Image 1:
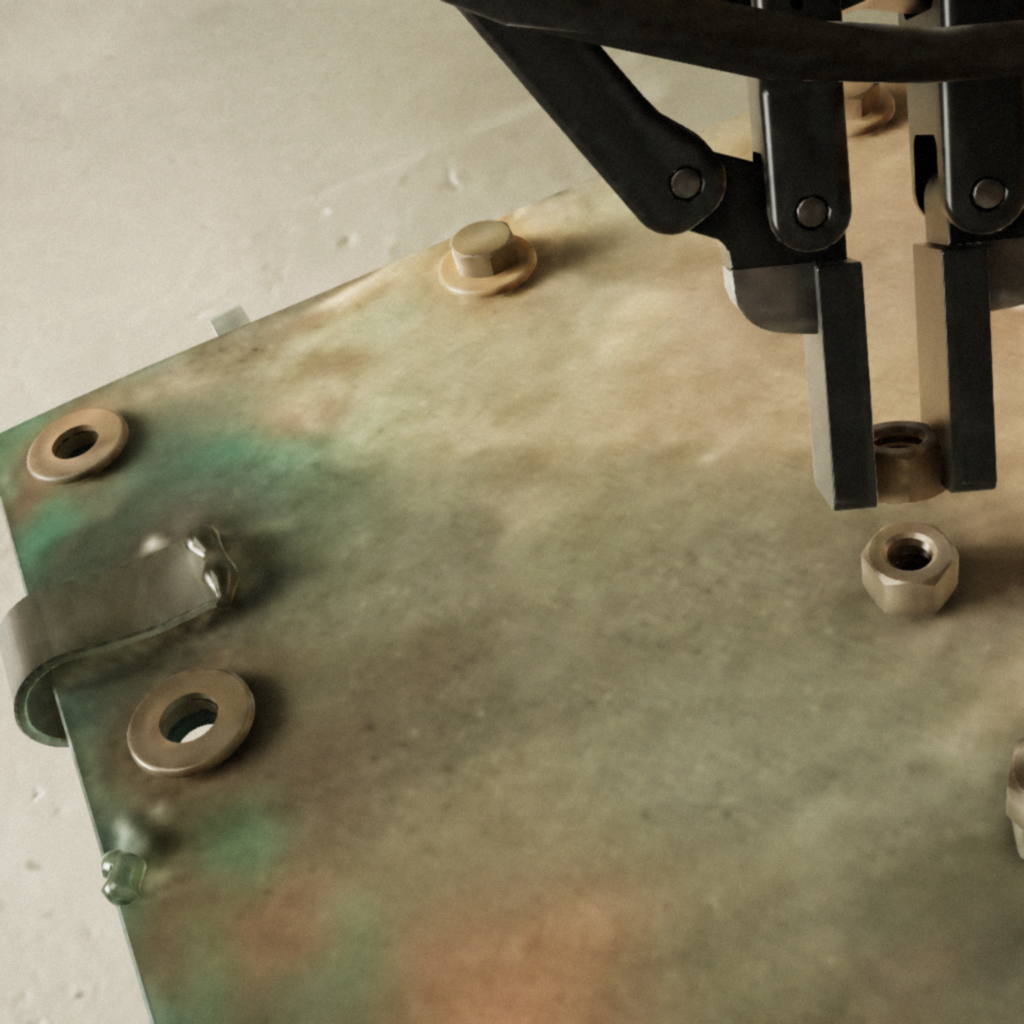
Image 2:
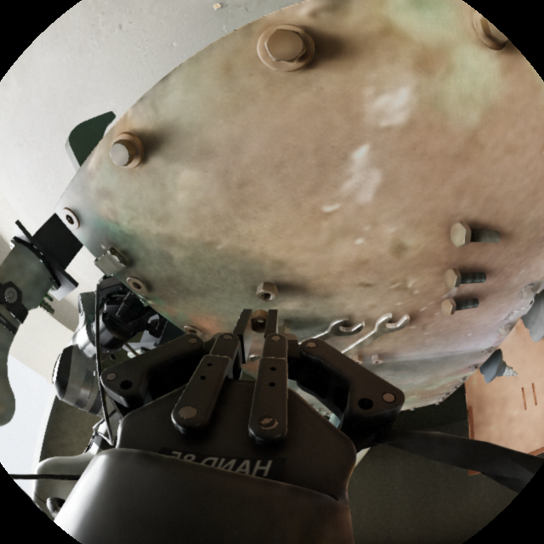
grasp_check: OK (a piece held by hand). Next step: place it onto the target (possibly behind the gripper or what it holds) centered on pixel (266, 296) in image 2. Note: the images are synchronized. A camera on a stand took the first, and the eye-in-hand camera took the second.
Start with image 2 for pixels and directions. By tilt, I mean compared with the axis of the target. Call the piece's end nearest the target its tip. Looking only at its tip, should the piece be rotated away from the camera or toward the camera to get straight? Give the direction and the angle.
Toward the camera, 21°
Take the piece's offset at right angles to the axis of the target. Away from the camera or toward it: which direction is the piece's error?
Away from the camera.
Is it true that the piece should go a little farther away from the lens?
No
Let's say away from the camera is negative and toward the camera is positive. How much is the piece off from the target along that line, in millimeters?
-2.0 mm
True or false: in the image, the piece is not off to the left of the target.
False
